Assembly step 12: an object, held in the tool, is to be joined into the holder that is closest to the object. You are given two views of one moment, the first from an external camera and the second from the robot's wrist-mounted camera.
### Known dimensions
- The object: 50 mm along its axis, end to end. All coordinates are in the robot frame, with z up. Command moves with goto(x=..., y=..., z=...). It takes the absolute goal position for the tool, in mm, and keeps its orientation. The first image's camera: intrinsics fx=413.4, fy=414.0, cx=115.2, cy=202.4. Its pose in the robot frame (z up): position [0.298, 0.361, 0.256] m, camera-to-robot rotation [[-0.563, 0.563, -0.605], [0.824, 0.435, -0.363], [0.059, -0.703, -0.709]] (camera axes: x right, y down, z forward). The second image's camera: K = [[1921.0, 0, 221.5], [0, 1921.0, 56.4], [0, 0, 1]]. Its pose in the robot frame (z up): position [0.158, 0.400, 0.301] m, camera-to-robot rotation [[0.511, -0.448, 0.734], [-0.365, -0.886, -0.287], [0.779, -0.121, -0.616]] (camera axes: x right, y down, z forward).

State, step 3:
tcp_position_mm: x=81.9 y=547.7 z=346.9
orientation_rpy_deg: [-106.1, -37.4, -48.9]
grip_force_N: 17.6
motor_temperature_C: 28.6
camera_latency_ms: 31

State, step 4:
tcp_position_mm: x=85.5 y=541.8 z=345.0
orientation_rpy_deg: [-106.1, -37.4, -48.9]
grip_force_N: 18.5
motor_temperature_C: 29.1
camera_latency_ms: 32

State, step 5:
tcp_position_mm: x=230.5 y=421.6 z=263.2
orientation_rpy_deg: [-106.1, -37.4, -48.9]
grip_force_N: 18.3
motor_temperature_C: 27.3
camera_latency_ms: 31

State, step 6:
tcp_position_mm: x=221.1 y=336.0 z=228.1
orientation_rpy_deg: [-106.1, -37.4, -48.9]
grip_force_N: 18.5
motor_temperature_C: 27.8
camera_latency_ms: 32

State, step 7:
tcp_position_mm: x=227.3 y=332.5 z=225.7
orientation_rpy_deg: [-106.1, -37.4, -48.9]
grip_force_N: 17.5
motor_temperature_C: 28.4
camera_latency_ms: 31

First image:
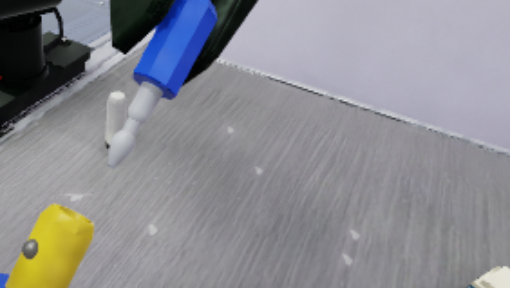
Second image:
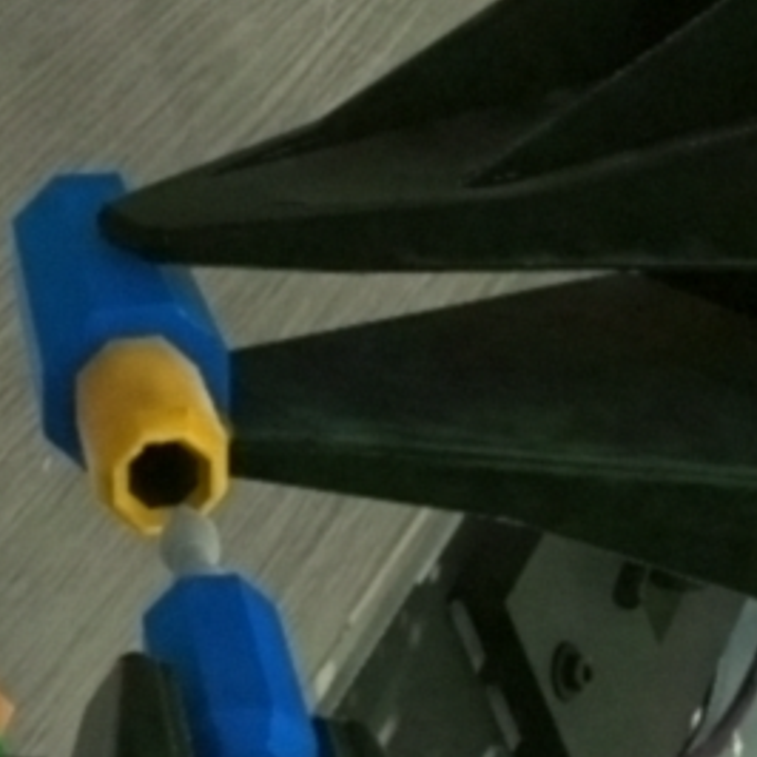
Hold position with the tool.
goto(x=227.3, y=332.5, z=225.7)
